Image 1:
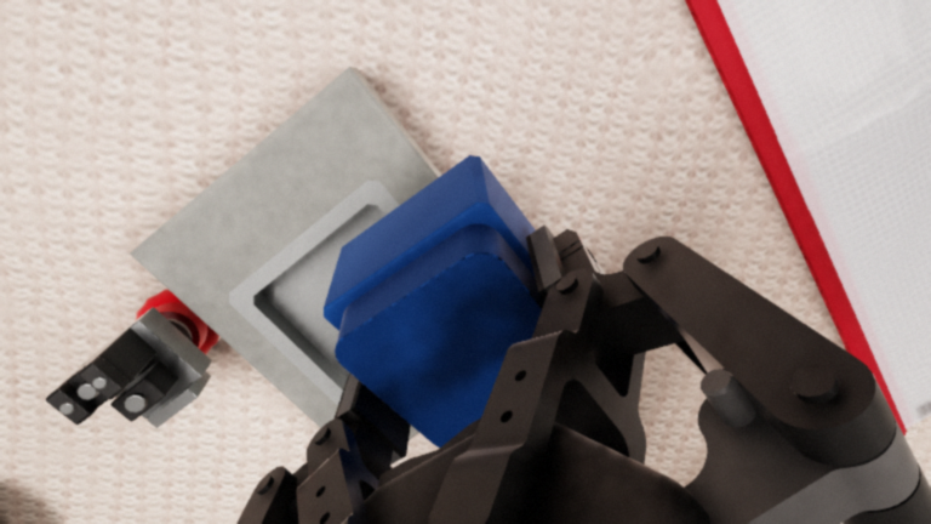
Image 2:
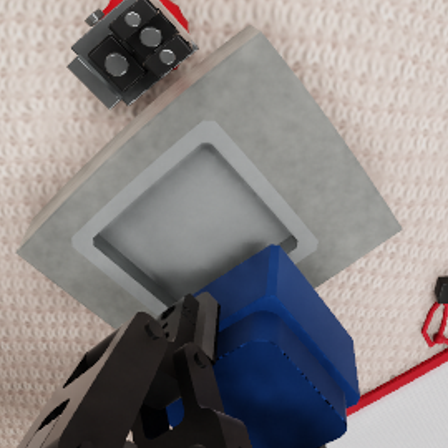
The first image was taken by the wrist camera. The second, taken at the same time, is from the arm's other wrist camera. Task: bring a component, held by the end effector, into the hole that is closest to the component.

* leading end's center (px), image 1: [458, 264]
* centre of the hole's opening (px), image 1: [365, 310]
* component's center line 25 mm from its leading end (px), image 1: [461, 305]
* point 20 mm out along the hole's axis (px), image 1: [362, 332]
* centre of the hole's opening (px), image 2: [196, 241]
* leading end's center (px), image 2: [258, 327]
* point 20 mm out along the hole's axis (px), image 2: [198, 268]
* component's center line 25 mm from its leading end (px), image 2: [254, 366]
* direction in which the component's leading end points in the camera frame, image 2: [0.08, -0.62, 0.78]
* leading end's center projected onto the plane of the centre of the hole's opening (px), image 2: [253, 304]
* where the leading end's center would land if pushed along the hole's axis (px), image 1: [454, 250]

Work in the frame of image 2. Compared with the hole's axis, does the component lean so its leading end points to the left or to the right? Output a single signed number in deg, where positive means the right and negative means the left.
12

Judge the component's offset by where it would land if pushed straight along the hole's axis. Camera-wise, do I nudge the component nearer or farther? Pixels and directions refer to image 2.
nearer

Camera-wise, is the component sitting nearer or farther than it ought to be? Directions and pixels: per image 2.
farther

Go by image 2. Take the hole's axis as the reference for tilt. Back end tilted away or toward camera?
toward

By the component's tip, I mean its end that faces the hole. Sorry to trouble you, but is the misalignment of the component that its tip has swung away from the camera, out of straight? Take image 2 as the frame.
Yes

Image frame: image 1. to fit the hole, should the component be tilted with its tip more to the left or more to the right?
left

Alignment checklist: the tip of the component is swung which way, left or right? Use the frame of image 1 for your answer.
right
